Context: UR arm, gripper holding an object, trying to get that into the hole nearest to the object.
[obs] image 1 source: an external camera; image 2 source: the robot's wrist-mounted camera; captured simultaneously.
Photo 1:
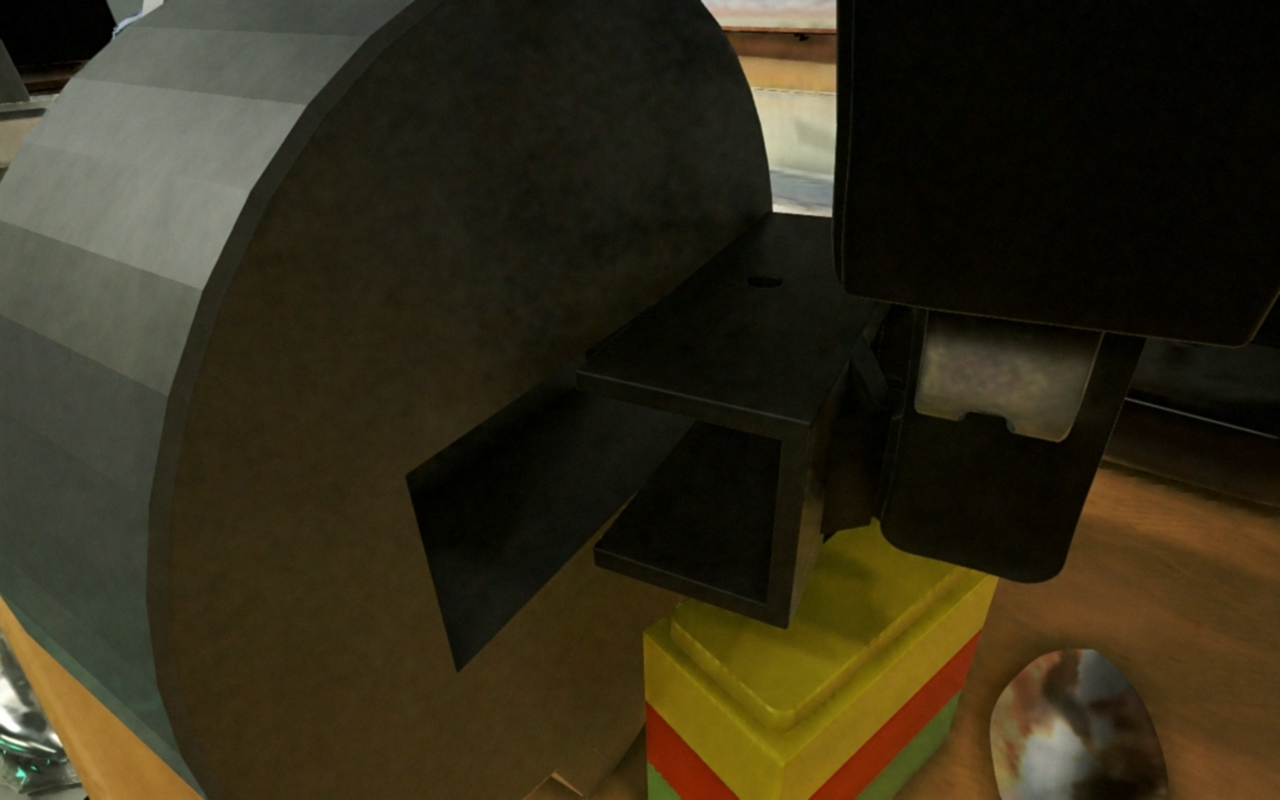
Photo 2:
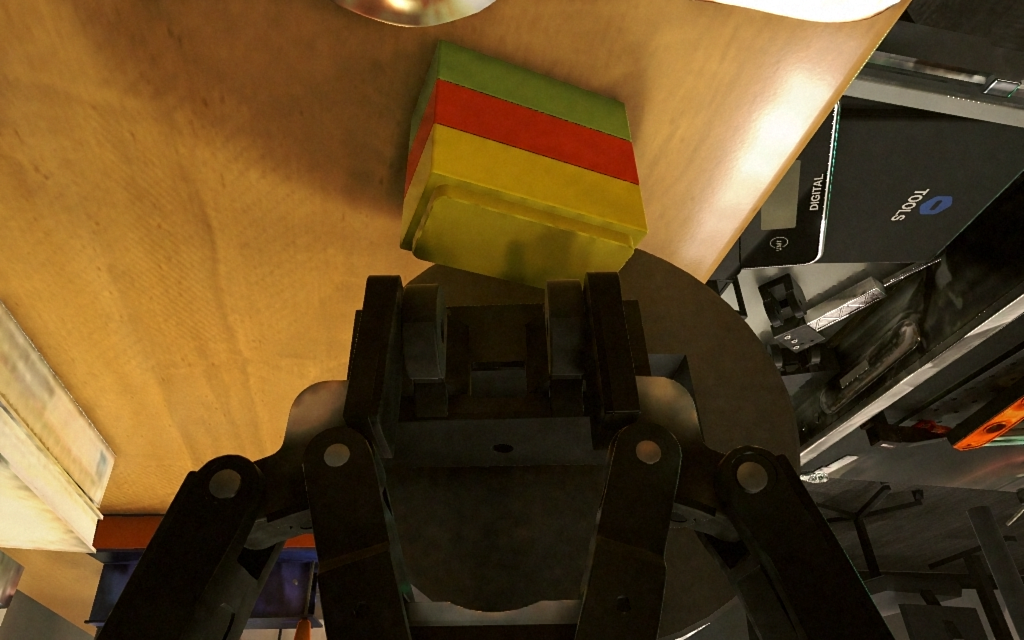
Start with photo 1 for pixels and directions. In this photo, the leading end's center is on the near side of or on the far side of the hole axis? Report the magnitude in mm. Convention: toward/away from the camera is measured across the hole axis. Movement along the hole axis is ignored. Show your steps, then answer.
Photo 1: leading end at x=689, y=358, hole at x=605, y=435
Photo 2: leading end at x=502, y=412, hole at x=573, y=403
Let g be the gap along the axis, d the offset away from photo 1's camera, and s the offset downward in photo 1
s ≈ -17.2 mm
In photo 1 it looks 9.7 mm out along the axis: 0.87 g + 0.49 d + 0.04 s = 9.7
In photo 2 it looks -18.8 mm across the axis (right is positive): -0.96 d + 0.28 s = -18.8
Solving: g = 3.7 mm, d = 14.6 mm
Final answer: far side, 14.6 mm
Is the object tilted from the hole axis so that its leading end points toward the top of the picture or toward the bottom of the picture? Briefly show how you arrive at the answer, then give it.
Leading end at x=689, y=358
30 mm back along its center line: x=857, y=393
If it were straight, that would be at x=851, y=402
The difference has a component of 11.1 px toward the top of the picture
At about 6.12 px/mm, that's 11.1 / 6.12 = 1.8 mm
Its rear end leans asin(1.8 / 30) = 3° that way, so its leading end points toward the bottom of the picture
Final answer: down
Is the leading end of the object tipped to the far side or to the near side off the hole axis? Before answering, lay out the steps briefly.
If it were straight, the object would be seen about 65° from end-on
It's seen about 70° from end-on
Its rear end leans 70 - 65 = 5° to the far side, so its leading end points to the near side
Final answer: near side
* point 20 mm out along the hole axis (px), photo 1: x=712, y=473
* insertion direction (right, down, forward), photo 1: [-0.84, -0.26, 0.47]
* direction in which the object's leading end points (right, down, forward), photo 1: [-0.89, -0.22, 0.39]
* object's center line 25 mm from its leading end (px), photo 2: x=498, y=369
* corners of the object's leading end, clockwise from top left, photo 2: x=377, y=366, x=626, y=357, x=641, y=463, x=367, y=473
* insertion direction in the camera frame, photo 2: [-0.07, 0.57, 0.82]
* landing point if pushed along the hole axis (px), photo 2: x=501, y=418
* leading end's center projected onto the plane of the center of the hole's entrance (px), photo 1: x=671, y=353
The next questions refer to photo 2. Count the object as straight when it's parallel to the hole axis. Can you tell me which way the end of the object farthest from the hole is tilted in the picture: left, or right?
Left
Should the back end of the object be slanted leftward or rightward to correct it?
It should be slanted rightward.
